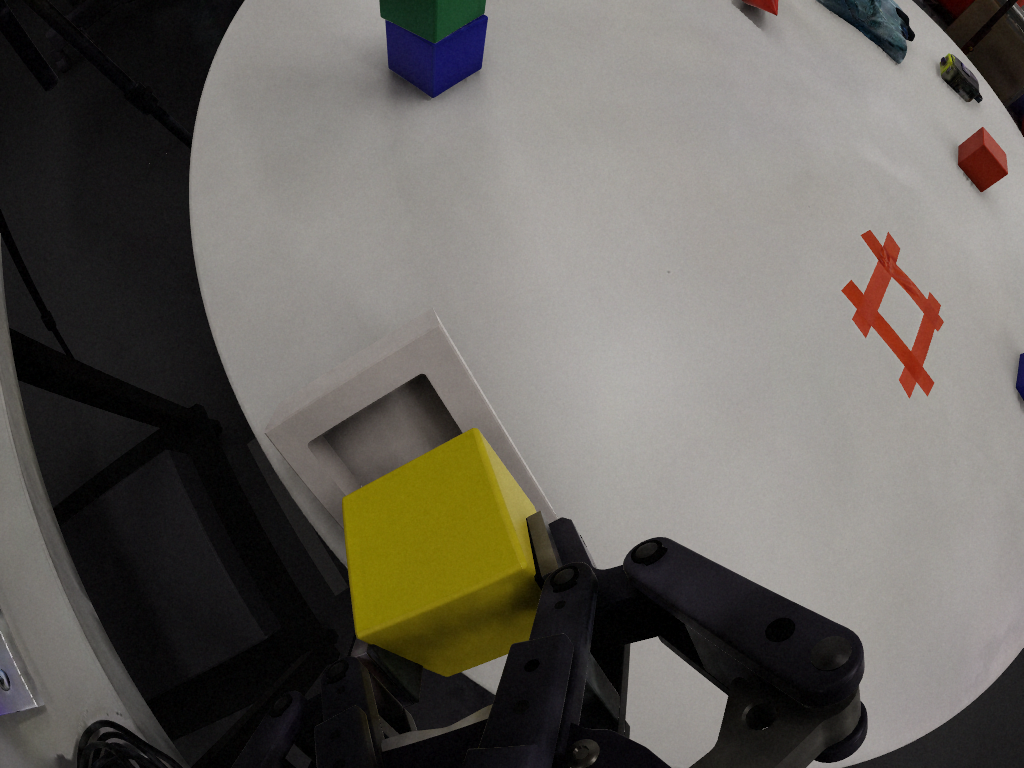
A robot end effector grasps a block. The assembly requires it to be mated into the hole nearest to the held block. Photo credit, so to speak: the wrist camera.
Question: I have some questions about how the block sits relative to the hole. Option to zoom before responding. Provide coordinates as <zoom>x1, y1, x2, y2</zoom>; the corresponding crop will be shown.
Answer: <zoom>200, 270, 600, 670</zoom>
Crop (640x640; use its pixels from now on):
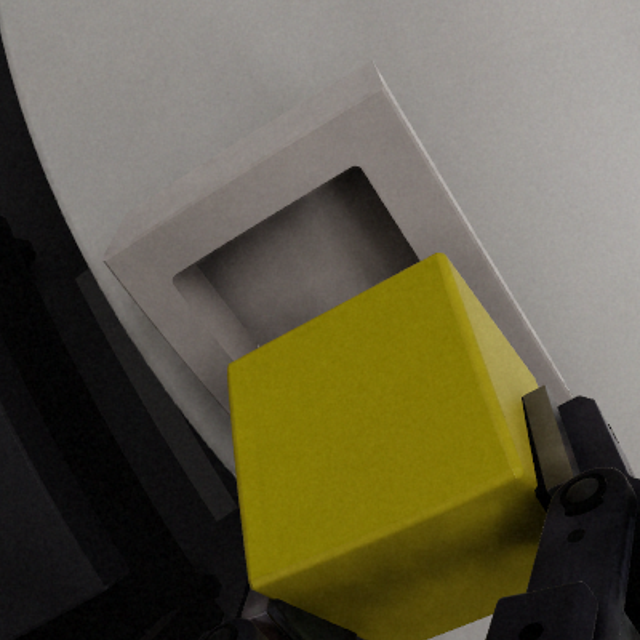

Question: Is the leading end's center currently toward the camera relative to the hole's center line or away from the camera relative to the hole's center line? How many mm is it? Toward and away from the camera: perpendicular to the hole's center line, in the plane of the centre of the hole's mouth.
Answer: Away, 6 mm

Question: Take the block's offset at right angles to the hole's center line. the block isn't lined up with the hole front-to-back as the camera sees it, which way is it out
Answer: back, away from the camera
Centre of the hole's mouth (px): (322, 309)

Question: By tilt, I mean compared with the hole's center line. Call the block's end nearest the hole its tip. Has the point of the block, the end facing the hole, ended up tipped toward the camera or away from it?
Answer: Toward the camera

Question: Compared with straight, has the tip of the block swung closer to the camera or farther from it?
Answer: closer
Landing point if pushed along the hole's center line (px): (379, 324)
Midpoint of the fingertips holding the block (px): (434, 478)
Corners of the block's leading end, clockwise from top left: (221, 363), (441, 246), (535, 376), (351, 467)

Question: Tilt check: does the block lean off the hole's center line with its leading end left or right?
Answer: Left
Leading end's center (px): (389, 373)

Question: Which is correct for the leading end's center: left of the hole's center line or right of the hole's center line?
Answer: Right

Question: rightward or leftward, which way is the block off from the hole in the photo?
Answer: rightward
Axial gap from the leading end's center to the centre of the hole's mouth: 21 mm
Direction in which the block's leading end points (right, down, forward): [-0.29, -0.59, 0.75]
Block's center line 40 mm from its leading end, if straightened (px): (417, 497)
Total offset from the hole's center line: 14 mm
